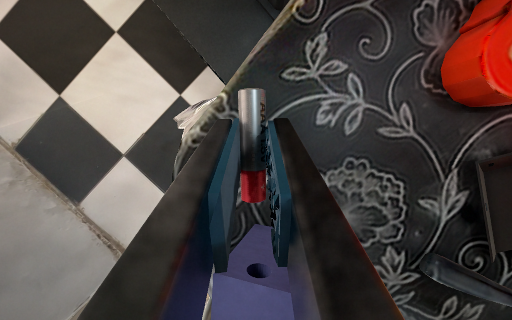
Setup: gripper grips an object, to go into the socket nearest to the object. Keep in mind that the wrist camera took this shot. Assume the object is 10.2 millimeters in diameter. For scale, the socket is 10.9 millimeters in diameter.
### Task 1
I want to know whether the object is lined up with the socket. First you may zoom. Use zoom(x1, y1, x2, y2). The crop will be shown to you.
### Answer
zoom(120, 70, 370, 320)
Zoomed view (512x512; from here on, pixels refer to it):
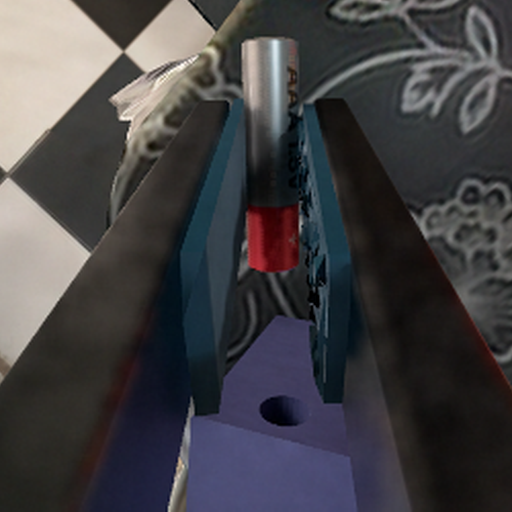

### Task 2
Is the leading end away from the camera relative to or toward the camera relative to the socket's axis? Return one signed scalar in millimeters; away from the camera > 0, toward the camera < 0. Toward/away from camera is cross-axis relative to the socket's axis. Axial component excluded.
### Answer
-2.1

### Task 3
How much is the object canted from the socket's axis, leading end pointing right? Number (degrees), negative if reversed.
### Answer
4

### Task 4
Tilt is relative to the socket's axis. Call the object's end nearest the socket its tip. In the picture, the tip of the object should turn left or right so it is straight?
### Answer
left

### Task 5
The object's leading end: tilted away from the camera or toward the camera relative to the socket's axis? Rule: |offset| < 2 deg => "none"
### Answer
Away

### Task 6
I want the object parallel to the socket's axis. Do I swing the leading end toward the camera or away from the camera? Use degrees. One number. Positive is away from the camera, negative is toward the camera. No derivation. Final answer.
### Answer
-5

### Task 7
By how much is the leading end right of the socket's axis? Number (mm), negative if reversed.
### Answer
-4.3
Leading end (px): [273, 269]
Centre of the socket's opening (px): [284, 410]
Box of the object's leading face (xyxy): [247, 260, 299, 279]
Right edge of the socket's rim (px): [310, 412]
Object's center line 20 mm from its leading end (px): [272, 170]
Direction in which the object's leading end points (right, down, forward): [0.01, 0.98, 0.19]
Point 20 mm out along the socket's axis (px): [291, 320]

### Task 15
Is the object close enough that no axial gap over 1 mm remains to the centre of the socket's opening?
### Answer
No
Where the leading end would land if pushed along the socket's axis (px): [263, 414]
